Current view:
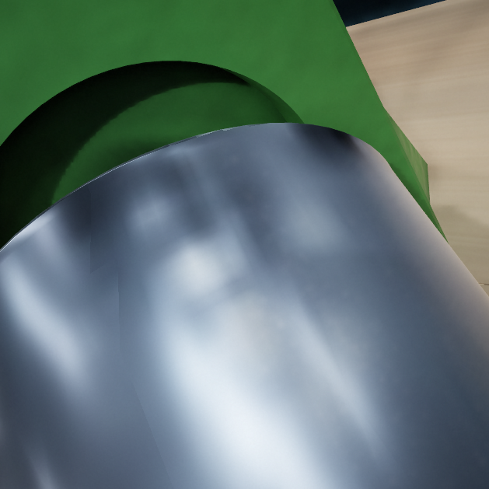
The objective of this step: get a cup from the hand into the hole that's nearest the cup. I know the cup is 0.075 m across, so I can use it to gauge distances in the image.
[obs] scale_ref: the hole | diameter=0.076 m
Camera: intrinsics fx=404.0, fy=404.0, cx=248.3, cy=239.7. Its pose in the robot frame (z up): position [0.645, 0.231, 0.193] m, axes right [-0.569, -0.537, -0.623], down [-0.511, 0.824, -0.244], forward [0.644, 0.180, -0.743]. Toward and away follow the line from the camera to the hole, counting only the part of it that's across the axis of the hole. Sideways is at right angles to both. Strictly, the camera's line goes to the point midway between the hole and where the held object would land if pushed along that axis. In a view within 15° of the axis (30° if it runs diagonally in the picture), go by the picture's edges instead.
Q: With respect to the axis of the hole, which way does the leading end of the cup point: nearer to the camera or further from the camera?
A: Nearer

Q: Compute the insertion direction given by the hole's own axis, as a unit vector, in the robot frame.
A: [0.97, 0.00, -0.23]

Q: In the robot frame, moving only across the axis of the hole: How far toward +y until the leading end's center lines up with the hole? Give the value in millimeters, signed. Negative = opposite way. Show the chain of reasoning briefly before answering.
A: Move to the right ≈ 0.2 mm, along [-0.12, -0.84, -0.53]
Move further from the camera ≈ -0.7 mm, along [-0.19, 0.54, -0.82]
y: 0.2 × -0.84 + -0.7 × 0.54 = -0.5 mm
So: -0.5

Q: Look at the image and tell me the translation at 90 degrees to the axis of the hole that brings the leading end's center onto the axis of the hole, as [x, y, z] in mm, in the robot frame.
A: [0.1, -0.6, 0.4]

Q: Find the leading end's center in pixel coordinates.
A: (213,313)

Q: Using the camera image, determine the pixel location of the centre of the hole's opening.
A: (180,254)

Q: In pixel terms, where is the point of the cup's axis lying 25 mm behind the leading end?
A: (284,456)

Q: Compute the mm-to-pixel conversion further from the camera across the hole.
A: 3.9

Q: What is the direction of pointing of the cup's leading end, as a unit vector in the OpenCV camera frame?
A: [-0.44, -0.69, 0.57]

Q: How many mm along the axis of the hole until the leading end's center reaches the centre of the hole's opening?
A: 20.5 mm

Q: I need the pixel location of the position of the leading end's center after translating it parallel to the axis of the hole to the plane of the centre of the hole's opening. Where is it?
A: (181,257)
